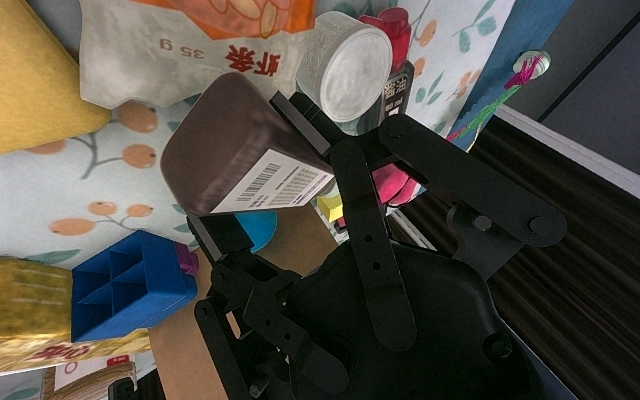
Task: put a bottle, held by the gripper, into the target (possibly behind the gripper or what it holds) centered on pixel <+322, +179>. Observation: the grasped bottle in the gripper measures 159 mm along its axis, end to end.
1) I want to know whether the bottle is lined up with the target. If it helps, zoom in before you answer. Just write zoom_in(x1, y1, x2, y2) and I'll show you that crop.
zoom_in(240, 80, 410, 250)
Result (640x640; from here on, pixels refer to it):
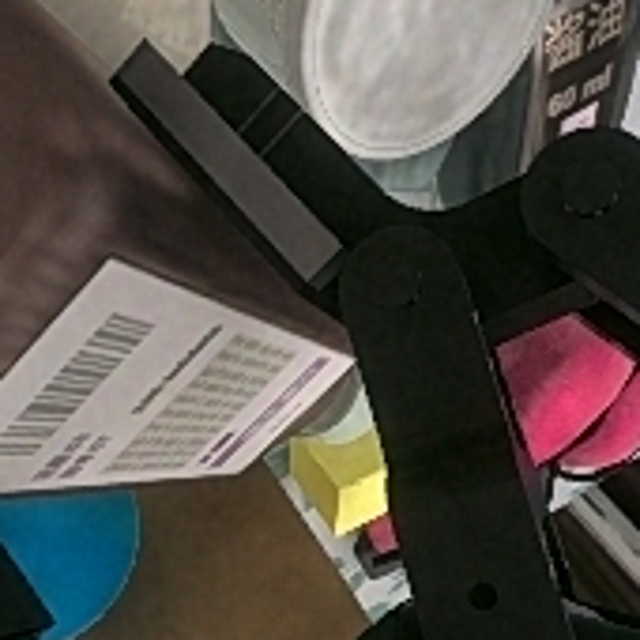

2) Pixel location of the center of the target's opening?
[311, 375]

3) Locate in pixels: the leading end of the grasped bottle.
[302, 372]

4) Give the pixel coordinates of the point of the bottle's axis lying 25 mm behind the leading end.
[274, 362]

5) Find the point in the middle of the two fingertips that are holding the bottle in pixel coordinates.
[7, 292]

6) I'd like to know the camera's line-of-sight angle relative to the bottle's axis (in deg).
19

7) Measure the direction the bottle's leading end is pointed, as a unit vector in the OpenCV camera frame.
[0.31, 0.01, 0.95]

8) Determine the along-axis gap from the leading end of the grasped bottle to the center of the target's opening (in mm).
8.7

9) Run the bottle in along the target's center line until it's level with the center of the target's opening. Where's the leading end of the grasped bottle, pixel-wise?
[319, 377]

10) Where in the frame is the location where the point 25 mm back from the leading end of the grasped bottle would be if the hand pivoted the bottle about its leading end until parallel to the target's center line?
[249, 355]

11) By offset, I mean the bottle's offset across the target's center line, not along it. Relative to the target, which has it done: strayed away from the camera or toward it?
toward

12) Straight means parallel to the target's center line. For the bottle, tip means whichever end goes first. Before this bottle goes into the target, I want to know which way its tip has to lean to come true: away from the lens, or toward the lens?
Toward the lens
